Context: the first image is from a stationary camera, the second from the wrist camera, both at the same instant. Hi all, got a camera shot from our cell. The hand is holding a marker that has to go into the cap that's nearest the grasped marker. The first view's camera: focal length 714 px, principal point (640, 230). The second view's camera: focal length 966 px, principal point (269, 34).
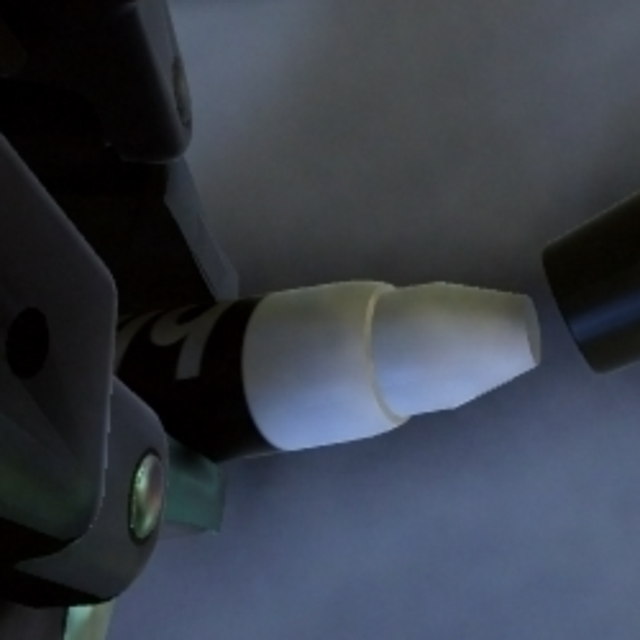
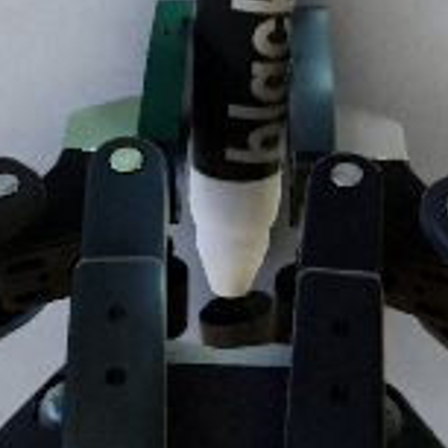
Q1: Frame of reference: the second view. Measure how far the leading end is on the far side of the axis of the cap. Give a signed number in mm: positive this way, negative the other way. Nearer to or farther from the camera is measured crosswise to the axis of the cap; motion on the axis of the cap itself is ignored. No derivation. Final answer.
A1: 0.1
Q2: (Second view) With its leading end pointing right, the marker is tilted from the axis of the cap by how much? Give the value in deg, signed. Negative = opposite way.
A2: -13
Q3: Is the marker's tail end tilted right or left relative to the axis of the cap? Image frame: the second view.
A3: right
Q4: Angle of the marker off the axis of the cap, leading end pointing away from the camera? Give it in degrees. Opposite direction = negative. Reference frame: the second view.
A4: 8
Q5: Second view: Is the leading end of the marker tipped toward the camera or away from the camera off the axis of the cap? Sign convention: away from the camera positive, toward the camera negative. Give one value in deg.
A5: 8
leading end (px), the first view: (533, 330)
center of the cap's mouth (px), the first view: (572, 310)
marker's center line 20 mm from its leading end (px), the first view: (361, 358)
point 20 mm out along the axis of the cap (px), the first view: (414, 384)
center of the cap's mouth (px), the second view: (235, 308)
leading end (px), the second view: (230, 286)
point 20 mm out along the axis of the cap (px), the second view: (215, 219)
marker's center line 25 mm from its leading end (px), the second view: (235, 177)
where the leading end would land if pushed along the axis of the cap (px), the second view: (235, 308)
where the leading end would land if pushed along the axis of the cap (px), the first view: (572, 312)
